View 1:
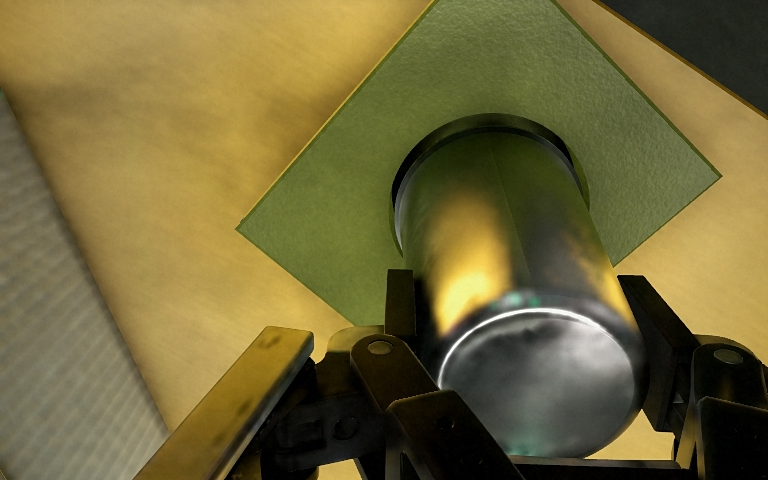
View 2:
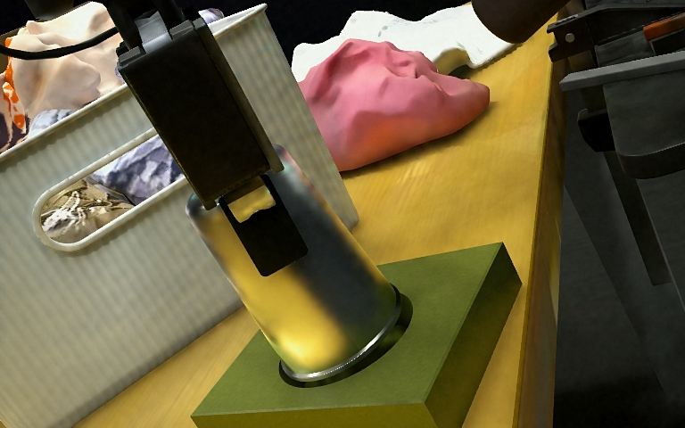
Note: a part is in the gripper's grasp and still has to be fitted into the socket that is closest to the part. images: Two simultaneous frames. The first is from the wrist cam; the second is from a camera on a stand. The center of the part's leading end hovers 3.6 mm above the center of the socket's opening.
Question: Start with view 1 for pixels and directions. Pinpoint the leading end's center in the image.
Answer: (487, 215)
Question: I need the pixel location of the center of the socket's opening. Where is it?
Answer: (487, 212)
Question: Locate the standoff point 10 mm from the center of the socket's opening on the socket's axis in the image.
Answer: (490, 222)
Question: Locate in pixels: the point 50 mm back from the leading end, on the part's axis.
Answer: (508, 292)
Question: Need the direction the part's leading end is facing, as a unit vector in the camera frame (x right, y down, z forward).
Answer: [0.03, -0.46, 0.89]
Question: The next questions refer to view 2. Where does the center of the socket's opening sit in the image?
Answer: (344, 336)
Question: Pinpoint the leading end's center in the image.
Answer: (341, 329)
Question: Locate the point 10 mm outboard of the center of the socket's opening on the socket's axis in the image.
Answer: (335, 319)
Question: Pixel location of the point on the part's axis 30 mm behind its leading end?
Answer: (307, 282)
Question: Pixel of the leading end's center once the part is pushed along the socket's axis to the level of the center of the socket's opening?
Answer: (344, 335)
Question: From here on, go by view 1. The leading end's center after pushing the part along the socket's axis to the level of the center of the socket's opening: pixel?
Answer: (487, 212)
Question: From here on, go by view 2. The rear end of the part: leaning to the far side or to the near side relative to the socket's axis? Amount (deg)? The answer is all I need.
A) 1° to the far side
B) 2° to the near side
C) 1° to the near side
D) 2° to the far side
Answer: B
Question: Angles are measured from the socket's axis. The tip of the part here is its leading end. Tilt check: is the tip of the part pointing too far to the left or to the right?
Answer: right
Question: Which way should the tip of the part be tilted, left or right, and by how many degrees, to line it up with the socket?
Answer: Left, 5 degrees
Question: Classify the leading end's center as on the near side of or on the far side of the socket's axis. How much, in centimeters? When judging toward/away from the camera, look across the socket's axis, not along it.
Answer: far side, 0.03 cm
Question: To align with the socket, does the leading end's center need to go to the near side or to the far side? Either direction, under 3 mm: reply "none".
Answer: none
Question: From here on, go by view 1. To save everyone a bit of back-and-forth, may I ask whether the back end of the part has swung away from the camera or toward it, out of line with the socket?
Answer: Away
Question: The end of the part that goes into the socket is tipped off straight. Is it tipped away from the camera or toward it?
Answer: toward
